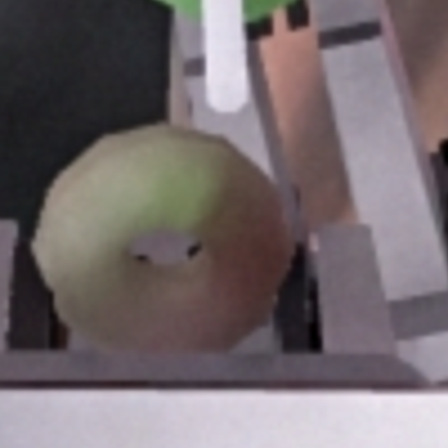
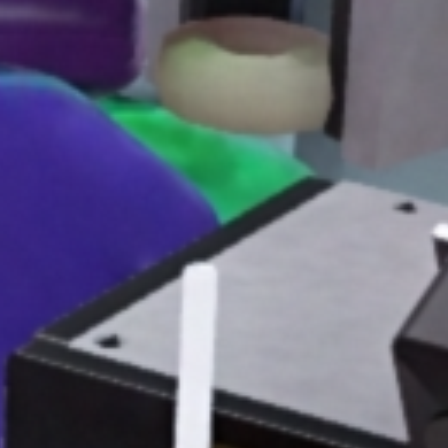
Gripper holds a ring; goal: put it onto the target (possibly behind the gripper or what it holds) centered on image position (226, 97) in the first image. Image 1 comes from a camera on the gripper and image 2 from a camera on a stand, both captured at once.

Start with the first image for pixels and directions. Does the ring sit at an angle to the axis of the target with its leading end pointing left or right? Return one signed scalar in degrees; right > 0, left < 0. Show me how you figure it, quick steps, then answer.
Leading end at [164, 218]
10 mm back along its center line: [163, 295]
If it were straight, that would be at [163, 294]
The difference has a component of 0.3 px right
At about 14.51 px/mm, that's 0.3 / 14.51 = 0.0 mm
Its back end leans asin(0.0 / 10) = 0° that way
=> 0
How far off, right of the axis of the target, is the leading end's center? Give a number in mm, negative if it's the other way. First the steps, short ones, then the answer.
Leading end at [164, 218], target at [226, 97]
Gap along the axis ≈ 17.3 mm
Pushed straight on, it lands at [166, 100]
Its miss has a component of 60.3 px left
Scale that way ≈ 13.04 px/mm
Offset = 60.3 / 13.04 = 4.6 mm
=> -4.6
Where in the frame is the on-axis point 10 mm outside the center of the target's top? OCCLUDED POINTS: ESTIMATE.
[227, 163]
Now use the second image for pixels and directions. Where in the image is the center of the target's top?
[201, 269]
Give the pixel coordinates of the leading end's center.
[248, 114]
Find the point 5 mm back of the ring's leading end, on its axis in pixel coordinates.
[252, 63]
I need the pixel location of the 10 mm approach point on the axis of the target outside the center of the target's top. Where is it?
[206, 173]
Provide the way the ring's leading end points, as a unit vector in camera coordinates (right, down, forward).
[-0.11, 0.92, 0.38]
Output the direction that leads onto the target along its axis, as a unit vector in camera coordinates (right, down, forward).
[-0.11, 0.92, 0.39]
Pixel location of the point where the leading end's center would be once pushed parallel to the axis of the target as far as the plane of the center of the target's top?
[238, 283]
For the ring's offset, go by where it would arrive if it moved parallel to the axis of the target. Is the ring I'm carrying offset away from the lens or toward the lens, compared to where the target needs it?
It's offset toward the lens.
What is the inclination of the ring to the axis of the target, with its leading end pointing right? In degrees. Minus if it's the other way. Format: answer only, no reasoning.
0
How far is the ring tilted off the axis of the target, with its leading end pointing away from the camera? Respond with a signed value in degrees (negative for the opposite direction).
0
